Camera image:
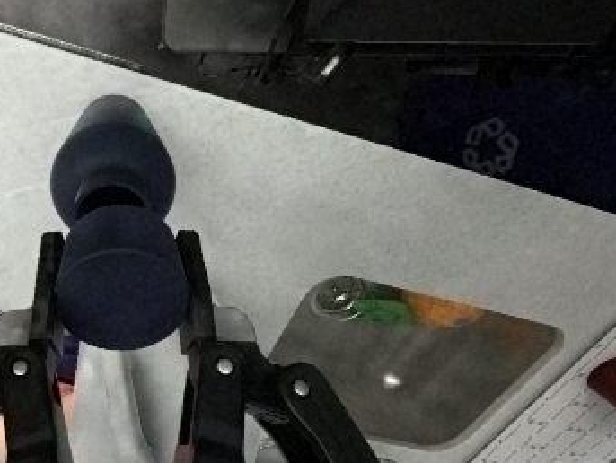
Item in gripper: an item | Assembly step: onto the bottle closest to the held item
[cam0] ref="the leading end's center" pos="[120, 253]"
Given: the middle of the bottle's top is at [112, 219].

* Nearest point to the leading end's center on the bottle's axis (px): [111, 251]
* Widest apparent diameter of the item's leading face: 113 px
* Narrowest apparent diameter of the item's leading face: 92 px
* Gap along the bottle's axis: 29 mm

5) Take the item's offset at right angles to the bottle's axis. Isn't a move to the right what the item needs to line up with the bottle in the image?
No

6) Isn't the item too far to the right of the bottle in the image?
Yes

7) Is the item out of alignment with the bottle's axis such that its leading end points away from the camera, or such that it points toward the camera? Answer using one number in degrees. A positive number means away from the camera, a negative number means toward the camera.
-5

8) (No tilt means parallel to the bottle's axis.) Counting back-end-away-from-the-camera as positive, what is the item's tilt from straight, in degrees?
5 degrees
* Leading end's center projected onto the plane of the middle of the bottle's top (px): [119, 220]
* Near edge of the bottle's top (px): [112, 180]
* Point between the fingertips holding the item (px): [120, 239]
